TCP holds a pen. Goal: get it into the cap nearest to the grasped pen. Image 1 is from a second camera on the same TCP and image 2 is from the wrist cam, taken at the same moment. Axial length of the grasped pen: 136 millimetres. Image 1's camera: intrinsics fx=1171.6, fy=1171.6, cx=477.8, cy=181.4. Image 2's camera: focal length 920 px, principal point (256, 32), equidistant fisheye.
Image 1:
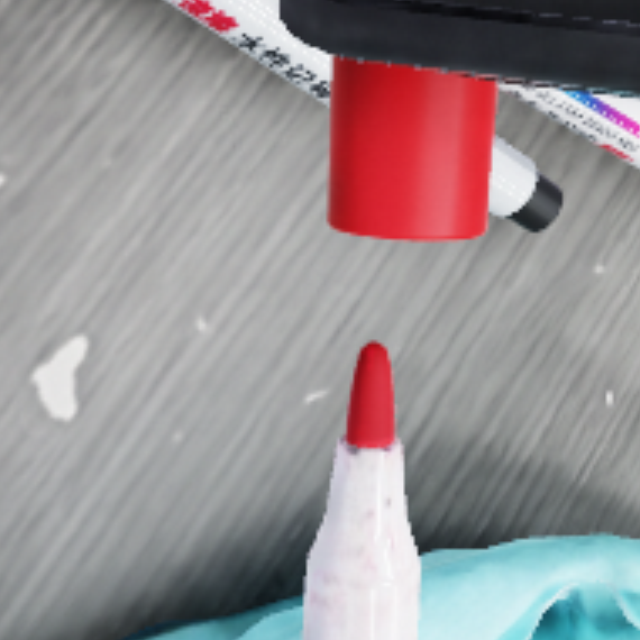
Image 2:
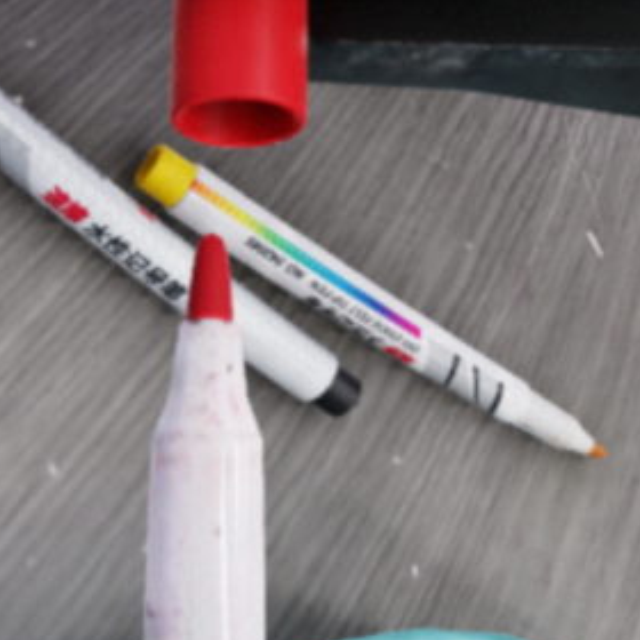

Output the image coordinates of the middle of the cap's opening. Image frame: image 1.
(406, 229)
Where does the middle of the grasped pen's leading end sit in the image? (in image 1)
(374, 342)
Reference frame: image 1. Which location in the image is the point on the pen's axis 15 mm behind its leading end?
(364, 549)
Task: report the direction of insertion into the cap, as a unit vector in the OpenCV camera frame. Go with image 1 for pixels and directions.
[0.06, -0.99, -0.10]
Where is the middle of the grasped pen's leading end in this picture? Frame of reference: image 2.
(211, 234)
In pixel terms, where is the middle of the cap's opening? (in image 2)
(237, 124)
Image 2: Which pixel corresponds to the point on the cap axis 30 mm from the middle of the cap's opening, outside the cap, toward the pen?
(232, 518)
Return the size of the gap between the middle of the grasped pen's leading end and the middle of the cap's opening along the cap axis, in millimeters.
8.4 mm
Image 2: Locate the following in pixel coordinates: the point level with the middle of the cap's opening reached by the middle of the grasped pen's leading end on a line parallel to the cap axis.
(214, 134)
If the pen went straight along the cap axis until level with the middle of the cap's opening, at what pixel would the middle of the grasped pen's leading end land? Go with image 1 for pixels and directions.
(380, 223)
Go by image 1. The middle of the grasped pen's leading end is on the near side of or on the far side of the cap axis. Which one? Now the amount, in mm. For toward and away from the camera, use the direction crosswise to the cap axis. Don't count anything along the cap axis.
Far side, 2.2 mm
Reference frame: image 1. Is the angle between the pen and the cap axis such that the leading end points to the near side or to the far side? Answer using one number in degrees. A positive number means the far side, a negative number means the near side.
0.2
